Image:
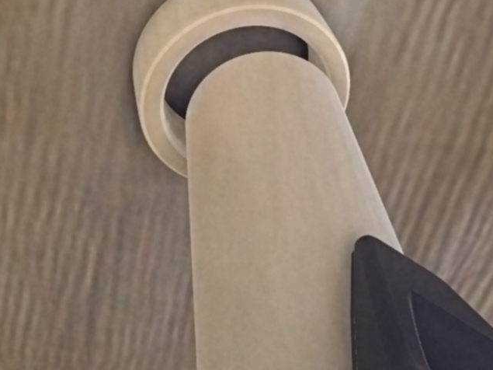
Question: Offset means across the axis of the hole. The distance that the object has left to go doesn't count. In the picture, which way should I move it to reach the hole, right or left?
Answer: left

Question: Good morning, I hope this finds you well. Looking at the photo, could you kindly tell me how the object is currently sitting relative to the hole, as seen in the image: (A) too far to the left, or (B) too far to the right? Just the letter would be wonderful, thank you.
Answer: B

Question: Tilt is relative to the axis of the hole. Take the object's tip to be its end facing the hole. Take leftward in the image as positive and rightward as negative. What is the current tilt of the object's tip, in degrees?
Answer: -5°

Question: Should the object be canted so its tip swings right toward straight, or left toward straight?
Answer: Left

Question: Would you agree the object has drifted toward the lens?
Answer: No

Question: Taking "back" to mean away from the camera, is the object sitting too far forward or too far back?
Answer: too far back

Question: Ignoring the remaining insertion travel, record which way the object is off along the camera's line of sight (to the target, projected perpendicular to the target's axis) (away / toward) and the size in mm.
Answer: Away, 2 mm

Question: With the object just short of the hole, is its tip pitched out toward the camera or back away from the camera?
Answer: Back away from the camera

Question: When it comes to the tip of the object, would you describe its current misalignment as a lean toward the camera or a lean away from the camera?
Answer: Away

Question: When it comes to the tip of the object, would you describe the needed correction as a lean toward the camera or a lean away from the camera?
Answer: Toward
